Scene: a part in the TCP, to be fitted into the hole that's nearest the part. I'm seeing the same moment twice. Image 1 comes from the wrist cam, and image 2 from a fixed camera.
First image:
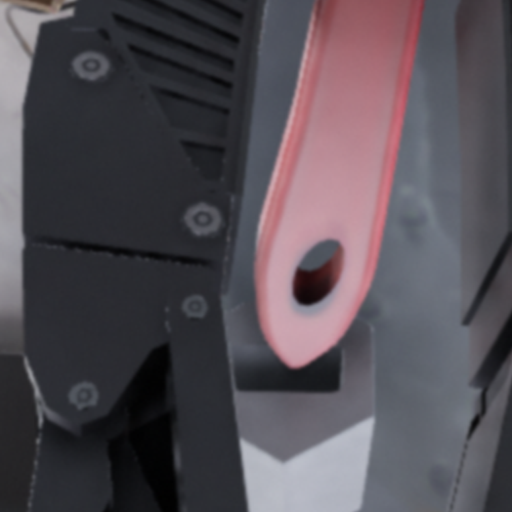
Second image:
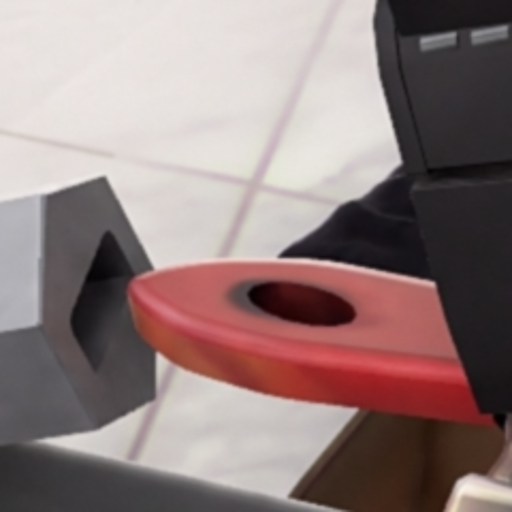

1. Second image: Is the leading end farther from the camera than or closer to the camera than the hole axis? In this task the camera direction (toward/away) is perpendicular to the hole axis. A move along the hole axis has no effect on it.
Closer
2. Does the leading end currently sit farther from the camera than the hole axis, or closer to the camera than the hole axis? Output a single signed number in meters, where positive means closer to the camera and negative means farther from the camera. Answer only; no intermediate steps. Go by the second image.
0.0012
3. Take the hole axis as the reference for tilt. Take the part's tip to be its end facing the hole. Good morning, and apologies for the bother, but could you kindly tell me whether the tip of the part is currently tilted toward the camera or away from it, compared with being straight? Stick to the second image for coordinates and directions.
Toward
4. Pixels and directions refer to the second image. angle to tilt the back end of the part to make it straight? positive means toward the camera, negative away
+3°
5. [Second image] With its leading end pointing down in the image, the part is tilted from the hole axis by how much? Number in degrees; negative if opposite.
-17
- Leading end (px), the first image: (293, 355)
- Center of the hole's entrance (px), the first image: (286, 368)
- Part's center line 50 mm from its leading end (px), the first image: (332, 178)
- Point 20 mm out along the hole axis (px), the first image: (286, 325)
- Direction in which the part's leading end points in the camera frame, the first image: [-0.17, 0.75, 0.64]
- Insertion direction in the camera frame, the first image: [-0.03, 0.56, 0.83]
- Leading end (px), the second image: (131, 301)
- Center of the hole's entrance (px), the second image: (102, 298)
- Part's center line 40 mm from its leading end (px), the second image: (364, 337)
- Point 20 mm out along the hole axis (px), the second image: (211, 279)
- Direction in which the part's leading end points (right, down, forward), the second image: [-0.91, -0.12, 0.41]
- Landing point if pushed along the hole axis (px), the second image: (100, 306)
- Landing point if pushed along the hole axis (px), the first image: (293, 367)
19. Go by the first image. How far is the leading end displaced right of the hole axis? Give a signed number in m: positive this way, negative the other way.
0.0016
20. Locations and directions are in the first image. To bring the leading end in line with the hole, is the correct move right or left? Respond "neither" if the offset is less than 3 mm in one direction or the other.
neither
